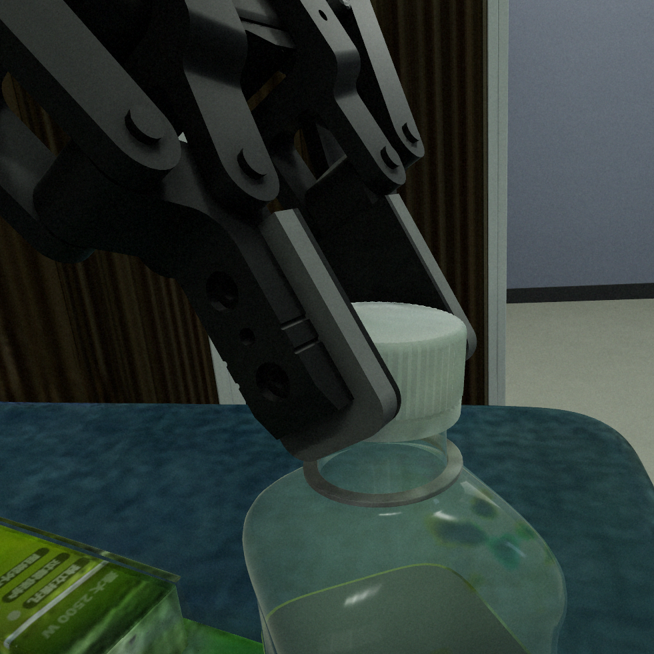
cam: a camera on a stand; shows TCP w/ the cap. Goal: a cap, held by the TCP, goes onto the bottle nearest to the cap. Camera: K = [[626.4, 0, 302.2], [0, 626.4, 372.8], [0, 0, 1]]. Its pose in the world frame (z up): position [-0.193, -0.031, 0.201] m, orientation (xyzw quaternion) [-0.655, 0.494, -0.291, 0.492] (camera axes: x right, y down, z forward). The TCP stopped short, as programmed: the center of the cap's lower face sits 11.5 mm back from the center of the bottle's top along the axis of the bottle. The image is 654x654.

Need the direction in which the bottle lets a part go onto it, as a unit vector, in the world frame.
[0.00, 0.00, -1.00]
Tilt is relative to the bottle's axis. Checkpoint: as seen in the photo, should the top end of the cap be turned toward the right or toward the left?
left
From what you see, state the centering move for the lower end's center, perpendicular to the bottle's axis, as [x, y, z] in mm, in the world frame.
[0.1, -0.2, 0.0]
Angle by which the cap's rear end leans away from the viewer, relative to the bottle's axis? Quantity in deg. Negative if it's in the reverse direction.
1
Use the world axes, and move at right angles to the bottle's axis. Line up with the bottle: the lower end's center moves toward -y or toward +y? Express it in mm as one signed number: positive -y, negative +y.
0.2
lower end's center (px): (376, 406)
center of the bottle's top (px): (381, 458)
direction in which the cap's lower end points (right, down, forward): [0.01, 0.94, 0.34]
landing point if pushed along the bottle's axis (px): (380, 458)
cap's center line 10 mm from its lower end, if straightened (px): (373, 358)
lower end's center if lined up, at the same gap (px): (377, 406)
